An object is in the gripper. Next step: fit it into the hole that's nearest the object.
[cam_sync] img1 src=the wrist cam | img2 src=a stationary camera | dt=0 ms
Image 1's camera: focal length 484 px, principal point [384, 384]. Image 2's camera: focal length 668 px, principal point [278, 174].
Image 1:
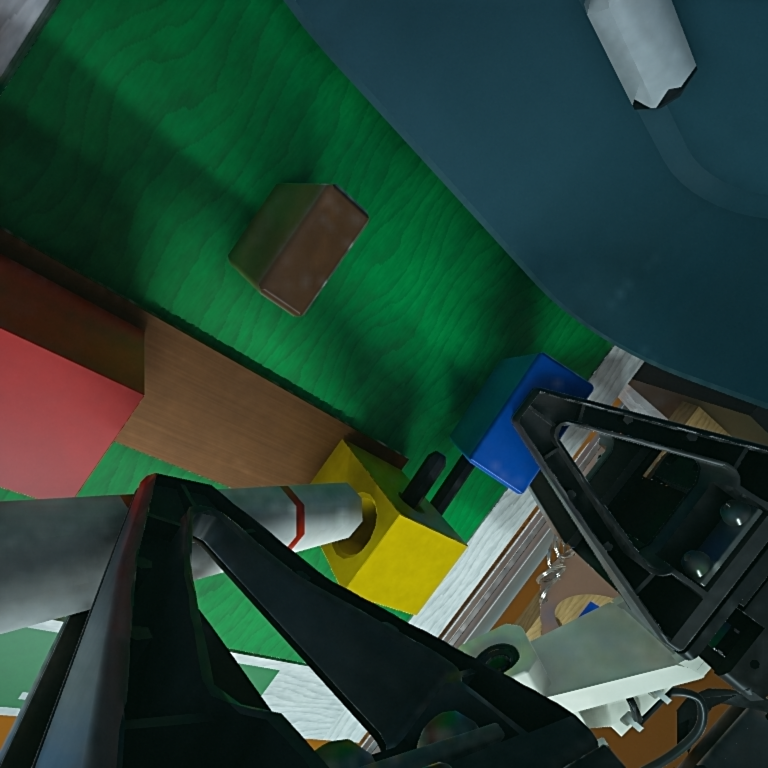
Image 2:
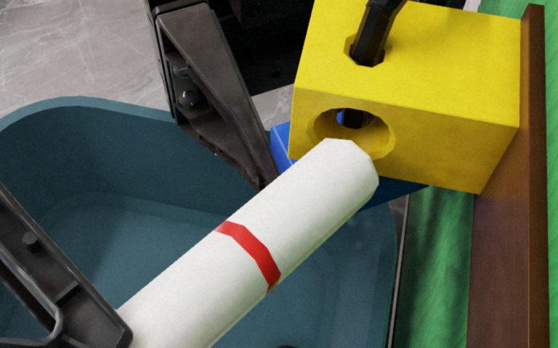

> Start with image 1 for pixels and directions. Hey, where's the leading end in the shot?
[341, 509]
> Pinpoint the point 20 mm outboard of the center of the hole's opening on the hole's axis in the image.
[308, 505]
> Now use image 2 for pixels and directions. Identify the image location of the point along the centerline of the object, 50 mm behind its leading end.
[210, 289]
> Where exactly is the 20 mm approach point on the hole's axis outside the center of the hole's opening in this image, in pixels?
[338, 201]
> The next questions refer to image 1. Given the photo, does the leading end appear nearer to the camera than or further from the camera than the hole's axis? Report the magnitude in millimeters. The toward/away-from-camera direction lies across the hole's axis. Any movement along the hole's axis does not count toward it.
further, 0.9 mm
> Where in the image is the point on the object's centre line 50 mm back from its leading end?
[245, 524]
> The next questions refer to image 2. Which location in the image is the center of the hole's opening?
[350, 136]
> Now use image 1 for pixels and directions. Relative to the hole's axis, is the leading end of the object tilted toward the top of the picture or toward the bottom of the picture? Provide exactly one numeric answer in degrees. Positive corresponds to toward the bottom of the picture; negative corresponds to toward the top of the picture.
-15
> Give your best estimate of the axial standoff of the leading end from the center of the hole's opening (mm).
6.8 mm
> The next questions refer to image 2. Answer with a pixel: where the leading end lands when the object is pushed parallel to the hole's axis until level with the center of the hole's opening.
[357, 142]
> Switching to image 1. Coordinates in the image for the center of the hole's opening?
[353, 524]
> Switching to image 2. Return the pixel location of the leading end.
[353, 163]
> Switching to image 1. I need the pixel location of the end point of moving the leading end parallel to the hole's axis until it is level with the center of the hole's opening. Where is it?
[355, 515]
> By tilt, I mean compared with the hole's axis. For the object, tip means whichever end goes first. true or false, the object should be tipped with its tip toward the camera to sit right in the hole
true
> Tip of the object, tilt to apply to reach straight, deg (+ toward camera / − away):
29°
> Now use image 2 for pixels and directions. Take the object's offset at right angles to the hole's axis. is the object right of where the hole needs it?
yes
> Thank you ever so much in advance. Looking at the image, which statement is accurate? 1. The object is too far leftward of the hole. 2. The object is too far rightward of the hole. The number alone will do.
2
